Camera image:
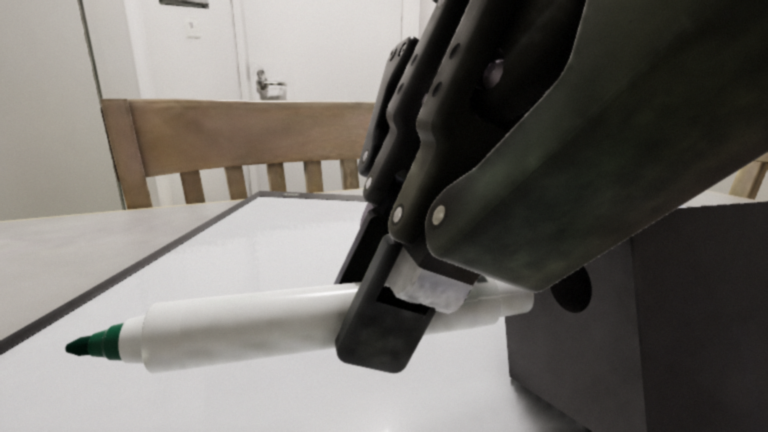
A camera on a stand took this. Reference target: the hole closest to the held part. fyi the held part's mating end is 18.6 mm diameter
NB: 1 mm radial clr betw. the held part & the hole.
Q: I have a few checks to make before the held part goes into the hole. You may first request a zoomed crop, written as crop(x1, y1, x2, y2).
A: crop(470, 190, 640, 360)
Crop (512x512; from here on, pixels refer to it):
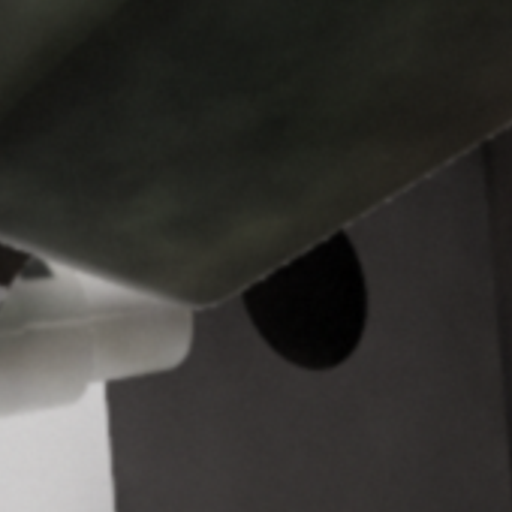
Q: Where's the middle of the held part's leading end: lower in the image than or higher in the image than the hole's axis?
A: Lower
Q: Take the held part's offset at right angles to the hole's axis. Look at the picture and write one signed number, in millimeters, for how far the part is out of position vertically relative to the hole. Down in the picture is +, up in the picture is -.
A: +1.2 mm
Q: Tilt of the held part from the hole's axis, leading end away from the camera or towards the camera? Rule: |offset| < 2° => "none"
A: none
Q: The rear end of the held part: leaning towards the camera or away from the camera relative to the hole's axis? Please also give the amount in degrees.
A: Away, 0.7°
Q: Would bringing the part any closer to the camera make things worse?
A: No
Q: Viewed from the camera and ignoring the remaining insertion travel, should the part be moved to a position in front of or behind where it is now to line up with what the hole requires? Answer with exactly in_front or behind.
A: in_front
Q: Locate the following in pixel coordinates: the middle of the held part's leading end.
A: (160, 310)
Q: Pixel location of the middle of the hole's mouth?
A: (296, 281)
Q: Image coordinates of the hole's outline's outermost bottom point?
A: (319, 370)
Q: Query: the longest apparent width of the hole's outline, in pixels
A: 182 px
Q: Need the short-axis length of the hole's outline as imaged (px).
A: 122 px
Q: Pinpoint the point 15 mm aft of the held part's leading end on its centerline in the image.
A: (43, 324)
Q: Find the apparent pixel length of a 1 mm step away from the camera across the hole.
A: 6.0
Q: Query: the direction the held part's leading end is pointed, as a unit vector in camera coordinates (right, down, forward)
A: [0.97, -0.05, 0.24]
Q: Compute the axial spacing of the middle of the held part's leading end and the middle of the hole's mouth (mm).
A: 17.8 mm
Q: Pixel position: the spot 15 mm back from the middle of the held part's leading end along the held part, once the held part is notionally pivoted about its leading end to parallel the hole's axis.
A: (44, 326)
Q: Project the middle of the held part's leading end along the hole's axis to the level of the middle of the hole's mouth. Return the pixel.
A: (290, 292)
